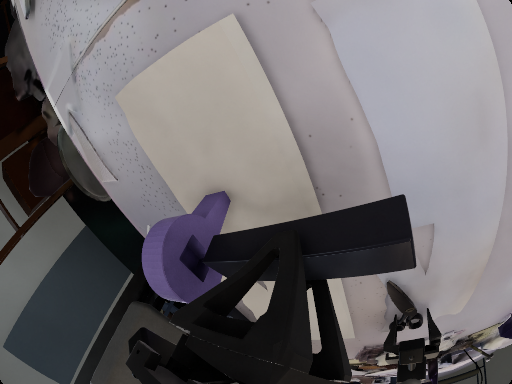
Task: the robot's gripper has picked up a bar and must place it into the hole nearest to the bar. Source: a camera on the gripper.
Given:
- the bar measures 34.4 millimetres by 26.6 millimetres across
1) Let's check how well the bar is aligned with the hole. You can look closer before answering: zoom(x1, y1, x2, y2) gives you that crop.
zoom(140, 80, 400, 340)
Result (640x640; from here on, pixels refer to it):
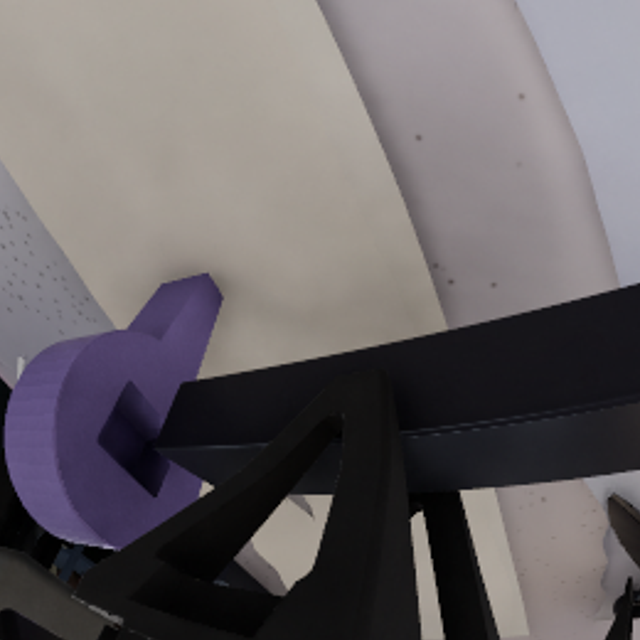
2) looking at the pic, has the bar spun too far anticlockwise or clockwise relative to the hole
anticlockwise
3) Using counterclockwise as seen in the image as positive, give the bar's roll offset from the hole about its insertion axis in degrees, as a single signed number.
8
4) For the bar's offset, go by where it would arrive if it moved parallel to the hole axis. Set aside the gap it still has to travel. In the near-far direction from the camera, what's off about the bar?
It's too far from the camera.
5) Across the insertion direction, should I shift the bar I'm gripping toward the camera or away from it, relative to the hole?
I should shift it toward the camera.
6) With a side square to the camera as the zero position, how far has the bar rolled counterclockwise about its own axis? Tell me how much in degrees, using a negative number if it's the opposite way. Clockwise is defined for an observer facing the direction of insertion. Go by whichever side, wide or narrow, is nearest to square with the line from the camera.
-30
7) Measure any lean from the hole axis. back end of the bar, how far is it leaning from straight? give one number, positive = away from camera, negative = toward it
-14°
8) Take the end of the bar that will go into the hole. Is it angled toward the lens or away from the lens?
Away from the lens
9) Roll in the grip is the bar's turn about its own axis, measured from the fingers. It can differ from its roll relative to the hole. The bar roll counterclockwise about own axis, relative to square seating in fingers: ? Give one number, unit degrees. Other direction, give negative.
8
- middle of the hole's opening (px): (142, 440)
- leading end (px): (201, 438)
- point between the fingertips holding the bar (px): (397, 419)
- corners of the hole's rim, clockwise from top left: (129, 378), (181, 439), (156, 499), (95, 441)
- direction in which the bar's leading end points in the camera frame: [-0.75, 0.25, 0.61]
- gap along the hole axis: 20.9 mm
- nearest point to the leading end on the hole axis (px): (188, 438)
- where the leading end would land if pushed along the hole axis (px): (155, 440)
